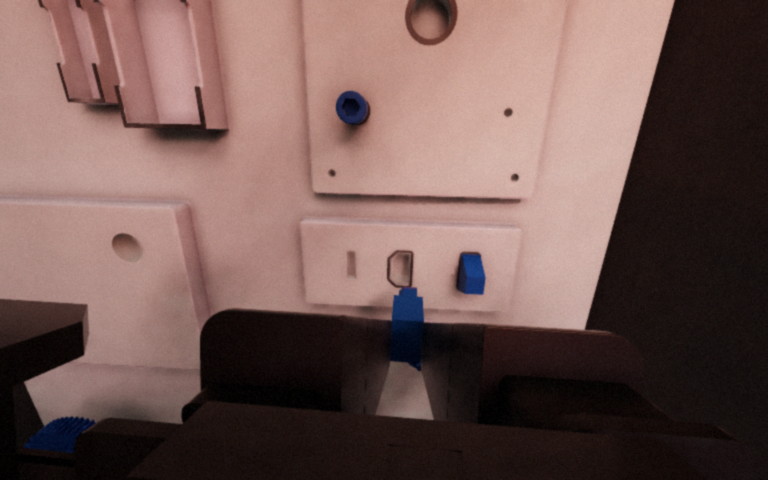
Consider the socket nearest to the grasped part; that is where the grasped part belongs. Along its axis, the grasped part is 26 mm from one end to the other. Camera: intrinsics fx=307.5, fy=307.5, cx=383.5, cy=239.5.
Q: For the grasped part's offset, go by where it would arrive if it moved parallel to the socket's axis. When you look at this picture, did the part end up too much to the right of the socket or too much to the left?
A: right

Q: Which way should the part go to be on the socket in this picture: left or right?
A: left
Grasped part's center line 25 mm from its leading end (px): x=406, y=340
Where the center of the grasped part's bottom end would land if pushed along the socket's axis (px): x=406, y=275

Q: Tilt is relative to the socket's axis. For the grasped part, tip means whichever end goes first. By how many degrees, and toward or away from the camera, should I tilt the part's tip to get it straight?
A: 5 degrees, away from the camera.

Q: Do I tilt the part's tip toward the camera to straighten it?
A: No.
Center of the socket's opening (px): x=399, y=269
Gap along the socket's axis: 28.5 mm

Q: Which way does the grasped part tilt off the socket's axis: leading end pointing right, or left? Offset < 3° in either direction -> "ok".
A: ok

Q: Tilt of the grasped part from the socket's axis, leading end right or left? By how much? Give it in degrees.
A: Right, 2°
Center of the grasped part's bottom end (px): x=407, y=302

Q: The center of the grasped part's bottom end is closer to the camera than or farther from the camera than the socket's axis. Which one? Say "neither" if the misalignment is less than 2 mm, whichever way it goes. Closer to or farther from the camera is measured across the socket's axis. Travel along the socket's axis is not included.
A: Farther
